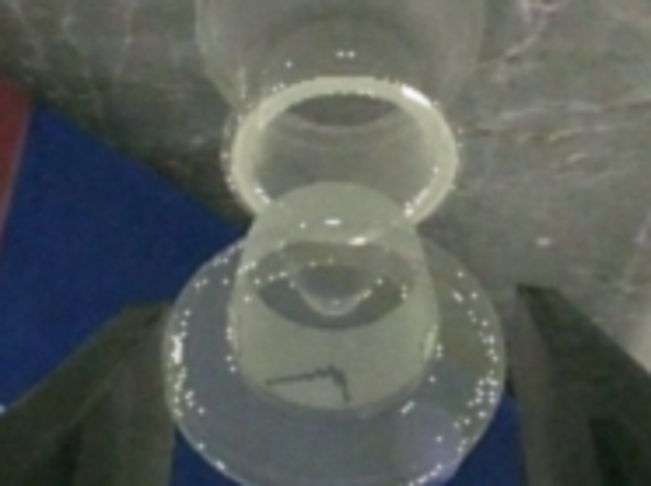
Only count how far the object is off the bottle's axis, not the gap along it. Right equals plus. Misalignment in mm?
-1.7 mm
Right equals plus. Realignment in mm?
1.7 mm
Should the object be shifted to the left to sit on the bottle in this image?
No
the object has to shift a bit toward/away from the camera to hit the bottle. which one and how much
away, 3.0 mm
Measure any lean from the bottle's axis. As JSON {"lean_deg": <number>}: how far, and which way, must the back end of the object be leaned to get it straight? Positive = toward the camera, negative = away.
{"lean_deg": -13.7}
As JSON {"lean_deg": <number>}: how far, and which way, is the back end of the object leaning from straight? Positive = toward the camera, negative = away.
{"lean_deg": 13.7}
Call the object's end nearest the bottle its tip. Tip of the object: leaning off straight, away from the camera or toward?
Away
